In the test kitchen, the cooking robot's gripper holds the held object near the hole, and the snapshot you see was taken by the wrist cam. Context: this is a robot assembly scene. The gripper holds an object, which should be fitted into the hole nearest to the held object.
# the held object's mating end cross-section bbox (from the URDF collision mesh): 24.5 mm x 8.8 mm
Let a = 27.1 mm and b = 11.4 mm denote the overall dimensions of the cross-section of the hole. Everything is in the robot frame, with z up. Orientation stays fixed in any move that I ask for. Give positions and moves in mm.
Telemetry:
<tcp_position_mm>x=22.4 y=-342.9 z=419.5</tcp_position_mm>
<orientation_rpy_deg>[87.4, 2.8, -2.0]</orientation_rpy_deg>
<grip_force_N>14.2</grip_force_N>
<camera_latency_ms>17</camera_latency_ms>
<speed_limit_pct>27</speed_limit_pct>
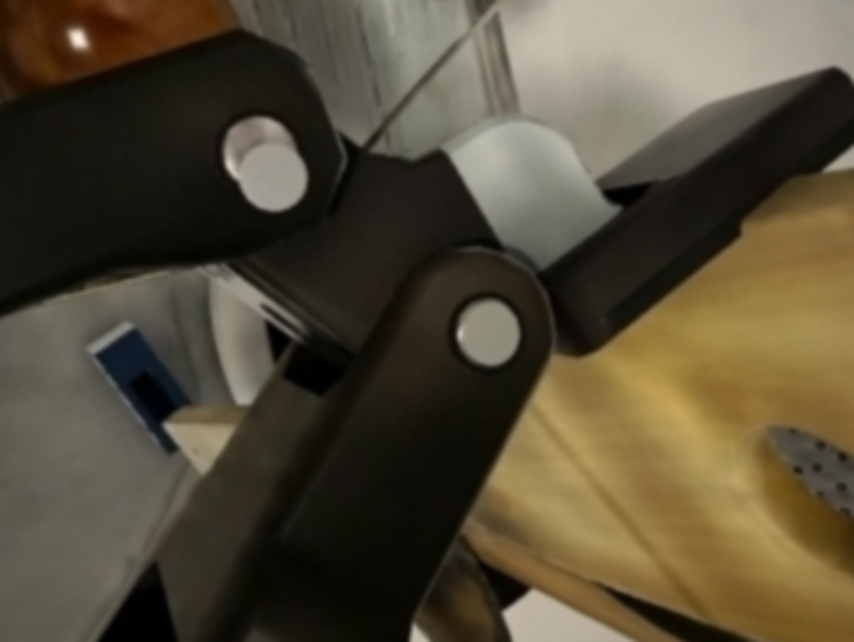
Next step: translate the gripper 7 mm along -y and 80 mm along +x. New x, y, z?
x=102.4 y=-349.9 z=419.5
